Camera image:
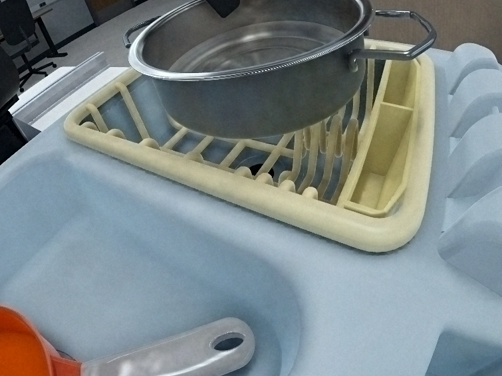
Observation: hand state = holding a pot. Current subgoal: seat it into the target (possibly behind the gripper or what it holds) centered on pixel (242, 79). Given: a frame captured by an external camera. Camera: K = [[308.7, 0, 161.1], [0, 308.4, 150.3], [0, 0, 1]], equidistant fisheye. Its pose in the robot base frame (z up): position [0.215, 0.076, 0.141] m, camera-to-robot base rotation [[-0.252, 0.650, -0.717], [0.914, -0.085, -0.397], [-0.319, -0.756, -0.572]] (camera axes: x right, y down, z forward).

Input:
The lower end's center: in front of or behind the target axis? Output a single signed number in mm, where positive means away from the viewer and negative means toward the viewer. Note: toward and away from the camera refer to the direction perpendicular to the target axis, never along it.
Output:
-16.1
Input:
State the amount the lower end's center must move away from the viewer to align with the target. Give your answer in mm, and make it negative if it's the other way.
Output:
16.1
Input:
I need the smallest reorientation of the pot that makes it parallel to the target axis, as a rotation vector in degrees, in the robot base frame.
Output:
[-2, -4, 0]
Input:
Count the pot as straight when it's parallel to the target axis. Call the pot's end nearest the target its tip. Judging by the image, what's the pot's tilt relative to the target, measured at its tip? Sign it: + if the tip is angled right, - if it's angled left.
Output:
2.0°
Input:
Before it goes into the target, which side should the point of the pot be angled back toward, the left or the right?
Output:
It should be angled back toward the left.
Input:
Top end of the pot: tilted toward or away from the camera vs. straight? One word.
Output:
toward
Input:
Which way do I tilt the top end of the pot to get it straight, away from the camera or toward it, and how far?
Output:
Away from the camera, 3.4 degrees
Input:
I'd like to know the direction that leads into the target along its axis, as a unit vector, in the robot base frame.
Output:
[0.00, 0.00, -1.00]
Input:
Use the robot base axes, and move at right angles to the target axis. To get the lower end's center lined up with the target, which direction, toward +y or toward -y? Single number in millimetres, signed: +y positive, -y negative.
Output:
-11.2
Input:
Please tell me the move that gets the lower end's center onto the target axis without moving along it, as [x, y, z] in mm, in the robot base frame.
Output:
[-15.1, -11.2, 0.0]
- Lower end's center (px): (261, 75)
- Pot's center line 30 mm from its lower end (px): (246, 12)
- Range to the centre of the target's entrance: 15.8 cm
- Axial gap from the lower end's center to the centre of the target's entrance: 8.2 mm
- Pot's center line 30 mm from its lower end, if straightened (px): (248, 10)
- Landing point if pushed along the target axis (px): (264, 91)
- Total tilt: 3.9°
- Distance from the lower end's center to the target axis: 18.8 mm
